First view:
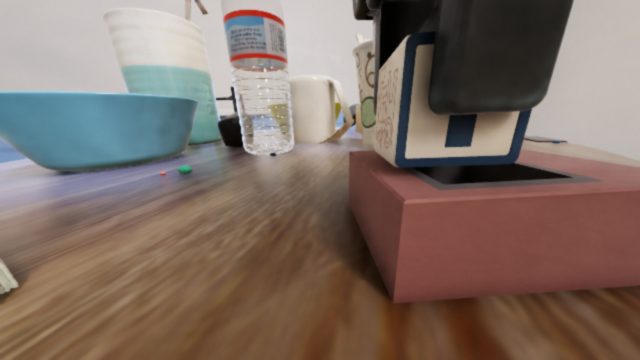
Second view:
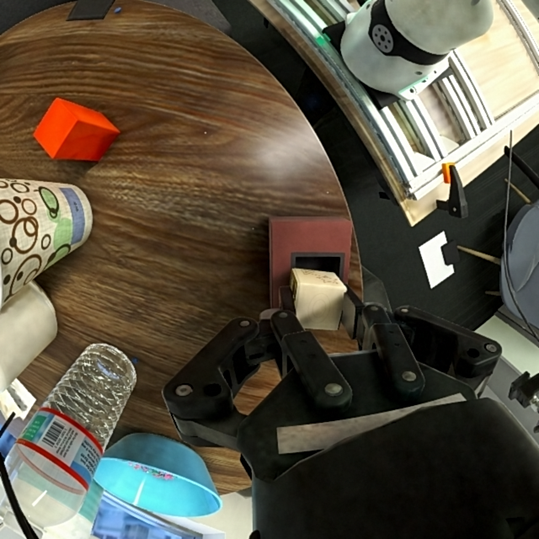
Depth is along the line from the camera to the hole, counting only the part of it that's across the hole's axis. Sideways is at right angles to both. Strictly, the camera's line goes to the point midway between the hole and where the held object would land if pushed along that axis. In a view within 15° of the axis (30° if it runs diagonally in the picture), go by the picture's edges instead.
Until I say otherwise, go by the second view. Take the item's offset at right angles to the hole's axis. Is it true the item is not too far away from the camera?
No
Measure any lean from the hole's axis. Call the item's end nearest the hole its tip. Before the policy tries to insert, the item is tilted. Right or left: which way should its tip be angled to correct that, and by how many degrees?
Left, 1.8 degrees
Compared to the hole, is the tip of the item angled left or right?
Right.
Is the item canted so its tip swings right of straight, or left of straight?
Right
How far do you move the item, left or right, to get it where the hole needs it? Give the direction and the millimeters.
8.2 mm right
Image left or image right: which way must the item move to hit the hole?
Image right
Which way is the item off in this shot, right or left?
It's off to the left.
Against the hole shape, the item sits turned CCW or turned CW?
CW
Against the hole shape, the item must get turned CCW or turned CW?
CCW
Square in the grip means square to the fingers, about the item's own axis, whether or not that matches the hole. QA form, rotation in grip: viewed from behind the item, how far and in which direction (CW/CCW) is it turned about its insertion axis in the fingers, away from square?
7.8° CW
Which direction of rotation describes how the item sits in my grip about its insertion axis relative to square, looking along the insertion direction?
Clockwise
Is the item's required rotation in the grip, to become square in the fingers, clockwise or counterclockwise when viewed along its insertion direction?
Counterclockwise
